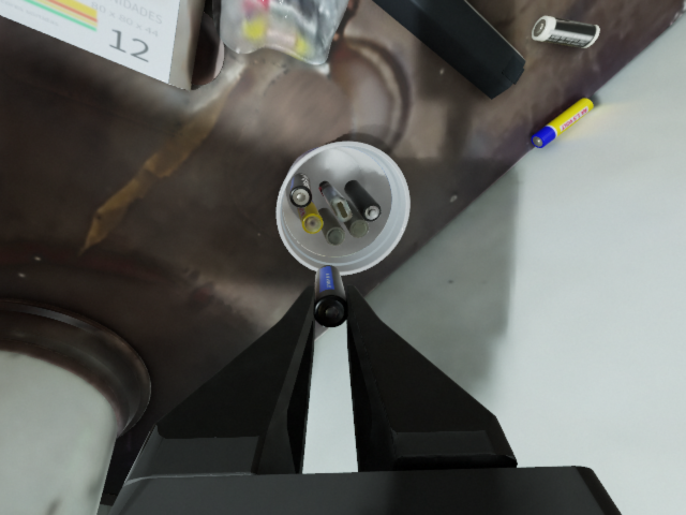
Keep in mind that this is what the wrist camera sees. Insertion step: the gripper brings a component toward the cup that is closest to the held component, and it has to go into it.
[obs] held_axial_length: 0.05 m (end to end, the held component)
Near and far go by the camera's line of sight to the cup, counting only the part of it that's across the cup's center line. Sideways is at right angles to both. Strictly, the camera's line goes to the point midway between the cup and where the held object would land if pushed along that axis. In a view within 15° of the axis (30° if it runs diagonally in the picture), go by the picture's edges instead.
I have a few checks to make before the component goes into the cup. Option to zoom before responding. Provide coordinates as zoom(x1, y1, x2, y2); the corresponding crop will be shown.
zoom(150, 80, 460, 390)
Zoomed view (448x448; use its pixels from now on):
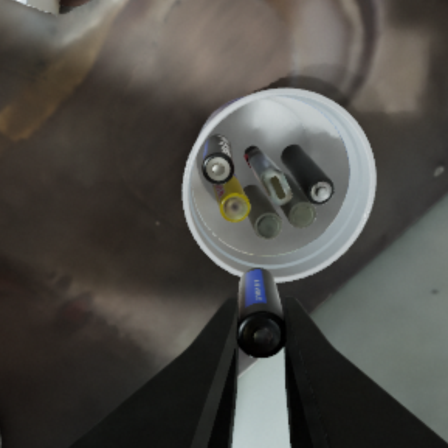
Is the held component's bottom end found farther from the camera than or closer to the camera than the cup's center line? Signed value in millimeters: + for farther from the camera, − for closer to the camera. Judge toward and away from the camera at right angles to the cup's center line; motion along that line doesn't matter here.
19.3
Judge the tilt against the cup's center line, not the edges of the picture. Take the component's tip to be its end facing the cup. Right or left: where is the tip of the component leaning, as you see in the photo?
right
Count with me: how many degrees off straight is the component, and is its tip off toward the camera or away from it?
16 degrees, away from the camera.
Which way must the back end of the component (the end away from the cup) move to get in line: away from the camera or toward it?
Away from the camera
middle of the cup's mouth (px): (284, 195)
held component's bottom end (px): (257, 284)
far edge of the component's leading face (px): (265, 299)
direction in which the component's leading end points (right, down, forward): [-0.08, -0.22, 0.97]
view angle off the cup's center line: 22 degrees
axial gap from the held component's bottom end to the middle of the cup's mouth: 20.7 mm
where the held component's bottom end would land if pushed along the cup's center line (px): (249, 261)
